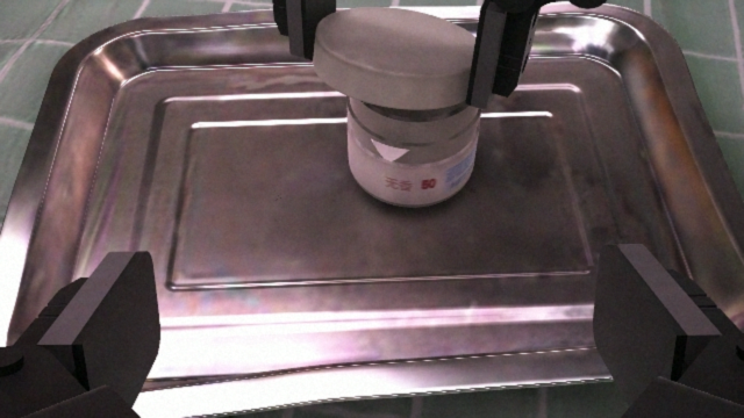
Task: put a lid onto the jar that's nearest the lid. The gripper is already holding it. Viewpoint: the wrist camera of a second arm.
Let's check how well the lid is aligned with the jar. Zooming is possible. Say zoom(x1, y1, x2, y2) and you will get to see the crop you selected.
zoom(240, 0, 600, 360)
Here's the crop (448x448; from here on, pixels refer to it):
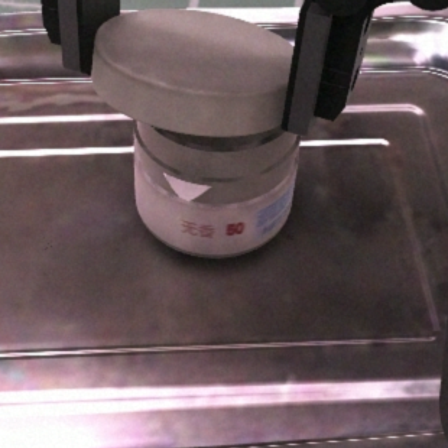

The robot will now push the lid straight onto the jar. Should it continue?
No. Swing the lid's back end 6° left and 18° to the near side, pivoting on its bottom. Move the lid 6.8 mm right and 11.1 mm to the far side. Then guide it straight on.

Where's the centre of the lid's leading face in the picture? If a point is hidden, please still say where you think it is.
(193, 88)

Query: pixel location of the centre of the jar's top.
(219, 92)

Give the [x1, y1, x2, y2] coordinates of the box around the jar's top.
[135, 37, 303, 152]

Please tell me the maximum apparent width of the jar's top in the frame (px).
169

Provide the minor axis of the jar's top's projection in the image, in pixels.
114

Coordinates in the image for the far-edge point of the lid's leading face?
(193, 48)

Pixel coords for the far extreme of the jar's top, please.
(221, 37)

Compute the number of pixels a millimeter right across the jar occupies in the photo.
3.6

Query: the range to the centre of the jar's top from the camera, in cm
26.7 cm

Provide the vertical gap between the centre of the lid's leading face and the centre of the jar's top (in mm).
11.0

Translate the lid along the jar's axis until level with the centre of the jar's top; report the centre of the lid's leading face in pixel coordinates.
(192, 119)

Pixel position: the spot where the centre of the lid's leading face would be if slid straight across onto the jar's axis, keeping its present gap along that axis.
(221, 60)
